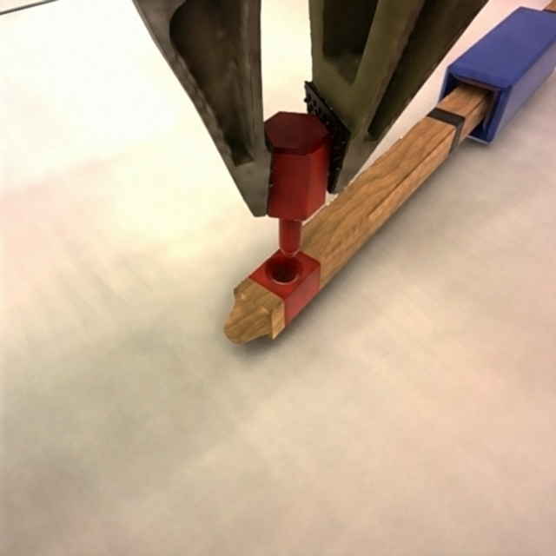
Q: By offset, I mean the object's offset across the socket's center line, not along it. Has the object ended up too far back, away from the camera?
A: No
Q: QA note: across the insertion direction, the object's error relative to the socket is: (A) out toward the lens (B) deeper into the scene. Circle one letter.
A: A
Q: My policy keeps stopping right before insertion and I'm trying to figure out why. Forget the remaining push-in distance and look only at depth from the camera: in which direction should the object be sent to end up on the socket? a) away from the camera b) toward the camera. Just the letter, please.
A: a
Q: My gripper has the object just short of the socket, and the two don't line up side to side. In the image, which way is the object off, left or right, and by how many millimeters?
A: Right, 1.9 mm
